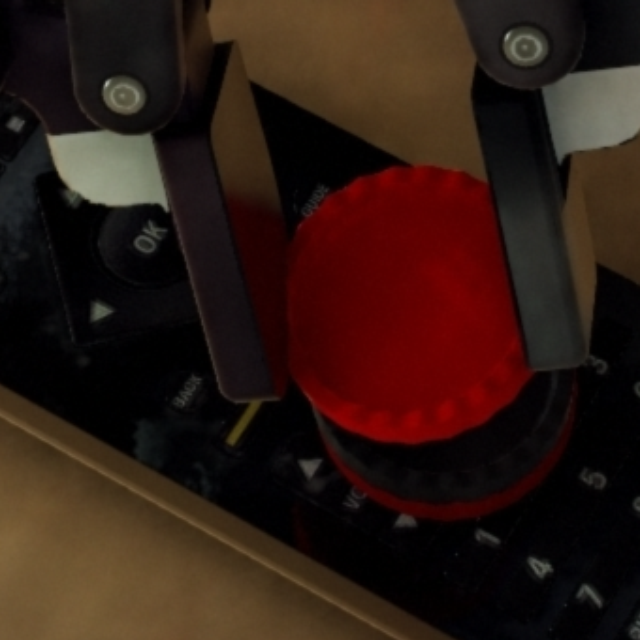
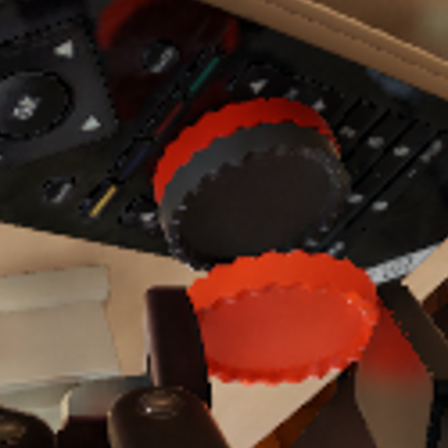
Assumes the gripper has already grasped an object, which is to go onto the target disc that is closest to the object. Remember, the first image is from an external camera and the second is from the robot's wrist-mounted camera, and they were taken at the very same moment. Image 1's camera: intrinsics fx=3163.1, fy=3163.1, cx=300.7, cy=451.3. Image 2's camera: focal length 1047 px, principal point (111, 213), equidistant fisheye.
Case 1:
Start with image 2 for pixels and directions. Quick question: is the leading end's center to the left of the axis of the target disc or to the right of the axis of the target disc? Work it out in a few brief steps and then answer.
Leading end at (276, 306), target disc at (260, 216)
Gap along the axis ≈ 17.5 mm
Pushed straight on, it lands at (242, 223)
Its miss has a component of 19.3 px to the left
Scale that way ≈ 5.87 px/mm
Offset = 19.3 / 5.87 = 3.3 mm
Answer: left
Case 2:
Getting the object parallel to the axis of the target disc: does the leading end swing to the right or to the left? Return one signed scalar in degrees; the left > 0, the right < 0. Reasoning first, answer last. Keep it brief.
Leading end at (276, 306)
10 mm back along its center line: (282, 361)
If it were straight, that would be at (296, 357)
The difference has a component of 14.7 px to the left
At about 6.42 px/mm, that's 14.7 / 6.42 = 2.3 mm
Its back end leans asin(2.3 / 10) = 13° that way, so its leading end points to the right
Answer: 13
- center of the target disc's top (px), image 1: (441, 364)
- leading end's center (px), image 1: (418, 313)
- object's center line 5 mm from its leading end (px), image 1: (409, 298)
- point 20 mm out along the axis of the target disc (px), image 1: (445, 296)
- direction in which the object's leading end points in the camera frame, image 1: [0.24, 0.30, 0.92]
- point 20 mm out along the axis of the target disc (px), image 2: (300, 311)
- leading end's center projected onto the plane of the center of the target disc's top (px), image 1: (416, 371)
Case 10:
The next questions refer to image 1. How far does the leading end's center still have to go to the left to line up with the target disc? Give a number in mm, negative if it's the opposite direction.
-3.1
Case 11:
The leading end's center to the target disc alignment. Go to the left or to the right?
right
